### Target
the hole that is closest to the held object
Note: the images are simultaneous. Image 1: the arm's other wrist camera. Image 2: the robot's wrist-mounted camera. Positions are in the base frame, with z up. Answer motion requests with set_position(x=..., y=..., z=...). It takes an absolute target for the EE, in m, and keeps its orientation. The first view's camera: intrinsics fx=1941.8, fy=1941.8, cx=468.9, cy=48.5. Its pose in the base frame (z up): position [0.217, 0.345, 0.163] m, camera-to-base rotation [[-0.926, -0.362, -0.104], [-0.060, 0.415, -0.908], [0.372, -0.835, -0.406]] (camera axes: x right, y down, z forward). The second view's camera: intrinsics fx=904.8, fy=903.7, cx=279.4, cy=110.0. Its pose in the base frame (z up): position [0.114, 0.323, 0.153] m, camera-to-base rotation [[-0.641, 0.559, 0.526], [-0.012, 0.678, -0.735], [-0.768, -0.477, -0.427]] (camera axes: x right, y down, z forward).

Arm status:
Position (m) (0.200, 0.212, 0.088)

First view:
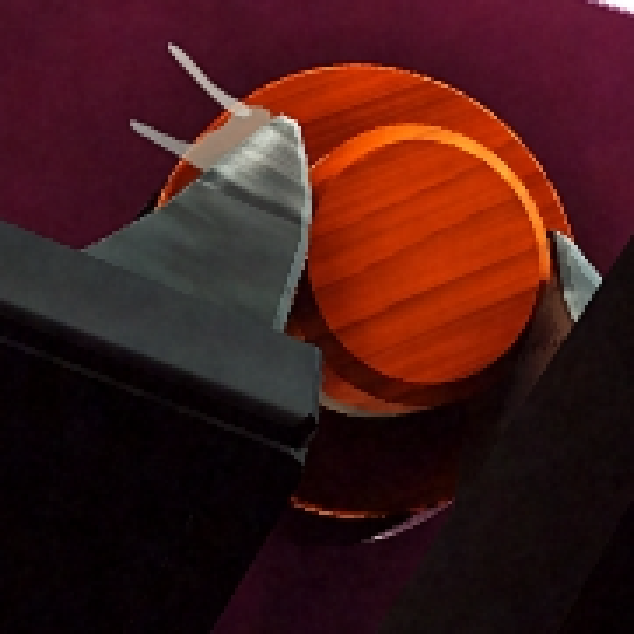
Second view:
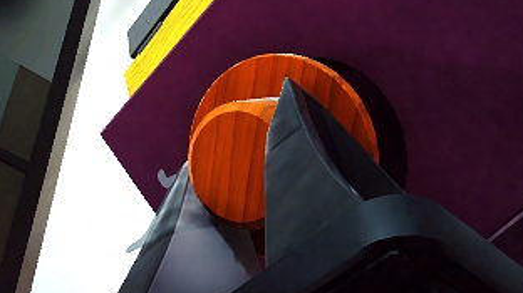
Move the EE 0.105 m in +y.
set_position(x=0.200, y=0.317, z=0.088)

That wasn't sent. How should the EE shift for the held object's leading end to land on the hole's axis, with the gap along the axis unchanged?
set_position(x=0.200, y=0.213, z=0.087)
